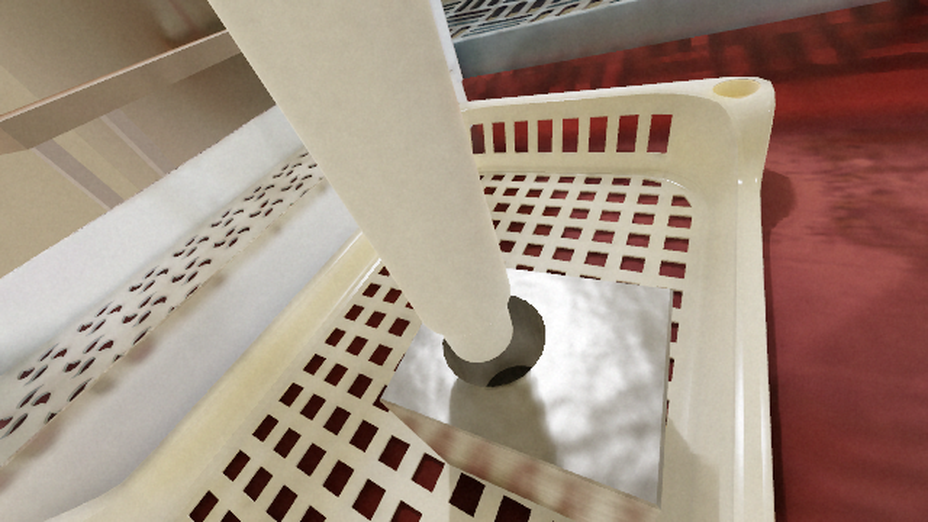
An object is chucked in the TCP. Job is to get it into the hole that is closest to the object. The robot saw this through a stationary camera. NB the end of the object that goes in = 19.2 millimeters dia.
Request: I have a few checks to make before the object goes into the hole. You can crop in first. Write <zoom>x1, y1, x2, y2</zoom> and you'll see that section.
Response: <zoom>260, 0, 710, 450</zoom>
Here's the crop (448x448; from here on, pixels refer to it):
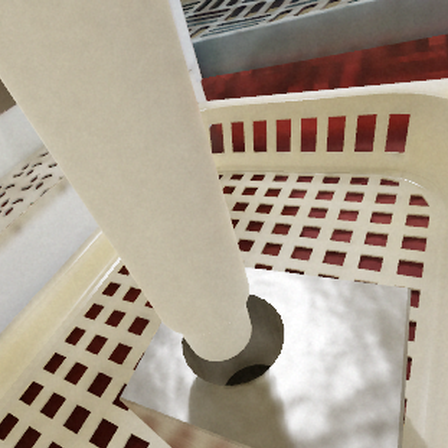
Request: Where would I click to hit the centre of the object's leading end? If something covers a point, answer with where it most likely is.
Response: (219, 331)
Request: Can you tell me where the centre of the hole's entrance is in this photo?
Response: (231, 334)
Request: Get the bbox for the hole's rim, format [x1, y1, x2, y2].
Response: [181, 292, 285, 385]
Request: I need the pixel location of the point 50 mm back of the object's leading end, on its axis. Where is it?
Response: (124, 125)
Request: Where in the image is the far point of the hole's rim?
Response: (215, 297)
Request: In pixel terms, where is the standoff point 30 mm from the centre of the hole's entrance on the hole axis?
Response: (195, 245)
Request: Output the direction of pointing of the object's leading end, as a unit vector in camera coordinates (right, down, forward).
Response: [0.28, 0.67, 0.69]
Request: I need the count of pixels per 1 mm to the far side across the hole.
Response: 3.5
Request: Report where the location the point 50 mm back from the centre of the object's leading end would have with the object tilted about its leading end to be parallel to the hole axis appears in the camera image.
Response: (126, 121)
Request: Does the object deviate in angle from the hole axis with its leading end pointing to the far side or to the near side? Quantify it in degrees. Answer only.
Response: Far side, 1.1 deg
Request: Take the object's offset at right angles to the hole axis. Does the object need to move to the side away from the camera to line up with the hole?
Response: Yes
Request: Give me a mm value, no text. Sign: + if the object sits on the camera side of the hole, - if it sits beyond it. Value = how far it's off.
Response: 0.9
